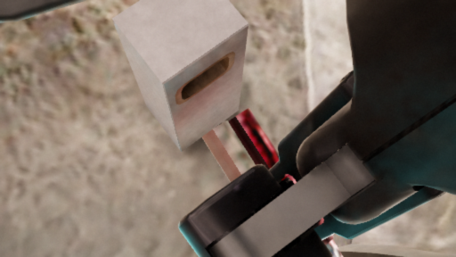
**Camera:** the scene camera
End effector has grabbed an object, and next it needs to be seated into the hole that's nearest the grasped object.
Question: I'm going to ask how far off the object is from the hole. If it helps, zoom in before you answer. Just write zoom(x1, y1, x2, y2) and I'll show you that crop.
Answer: zoom(130, 0, 290, 160)
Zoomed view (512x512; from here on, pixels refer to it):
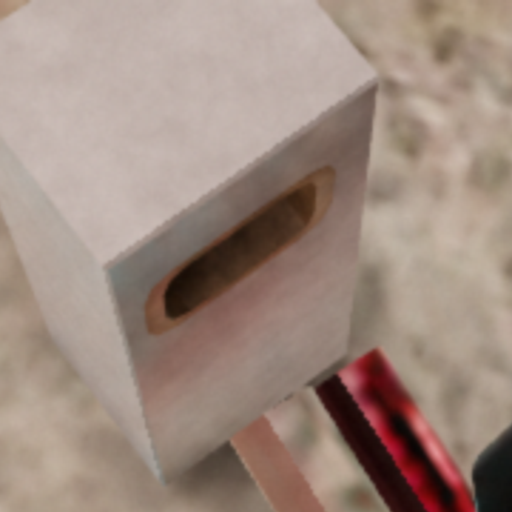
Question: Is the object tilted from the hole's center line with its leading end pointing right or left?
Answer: right
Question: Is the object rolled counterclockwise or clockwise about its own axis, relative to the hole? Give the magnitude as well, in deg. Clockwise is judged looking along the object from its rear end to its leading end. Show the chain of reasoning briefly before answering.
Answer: Across its leading end, its midline runs from [239, 431] to [365, 354]
Matched to the hole, that would run from [233, 436] to [373, 348]
So it's rolled about 18° clockwise
Answer: 18° clockwise
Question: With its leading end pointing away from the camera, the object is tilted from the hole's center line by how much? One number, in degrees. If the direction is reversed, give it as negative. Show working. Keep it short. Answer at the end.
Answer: If it were straight, the object would be seen about 77° from end-on
It's seen about 87° from end-on
Its rear end leans 87 - 77 = 10° away from the camera, so its leading end points toward the camera
Answer: -10
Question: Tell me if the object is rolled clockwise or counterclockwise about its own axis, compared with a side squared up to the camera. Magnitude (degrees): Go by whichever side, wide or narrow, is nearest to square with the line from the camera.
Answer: 29° clockwise
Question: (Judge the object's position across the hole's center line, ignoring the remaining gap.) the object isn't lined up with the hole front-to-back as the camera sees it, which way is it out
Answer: back, away from the camera
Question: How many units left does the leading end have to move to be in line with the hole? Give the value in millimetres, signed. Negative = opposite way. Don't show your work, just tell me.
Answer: -4.7
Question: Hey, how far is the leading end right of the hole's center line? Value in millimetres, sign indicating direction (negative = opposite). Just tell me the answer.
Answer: -4.7
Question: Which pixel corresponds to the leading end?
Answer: [304, 391]
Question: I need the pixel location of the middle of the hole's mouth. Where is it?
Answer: [240, 252]
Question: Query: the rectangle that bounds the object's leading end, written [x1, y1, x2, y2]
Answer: [229, 344, 377, 439]
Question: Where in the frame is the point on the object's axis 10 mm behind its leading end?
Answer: [345, 457]
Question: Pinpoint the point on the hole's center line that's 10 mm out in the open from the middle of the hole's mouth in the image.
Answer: [289, 313]
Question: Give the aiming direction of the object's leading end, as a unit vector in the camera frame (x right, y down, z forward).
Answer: [-0.54, -0.84, 0.03]
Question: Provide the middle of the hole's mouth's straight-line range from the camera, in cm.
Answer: 21.3 cm
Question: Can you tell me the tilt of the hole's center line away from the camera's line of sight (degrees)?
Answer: 72
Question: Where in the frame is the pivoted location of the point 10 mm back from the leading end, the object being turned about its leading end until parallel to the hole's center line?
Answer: [351, 451]
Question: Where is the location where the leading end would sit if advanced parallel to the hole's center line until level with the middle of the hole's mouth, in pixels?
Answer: [231, 300]
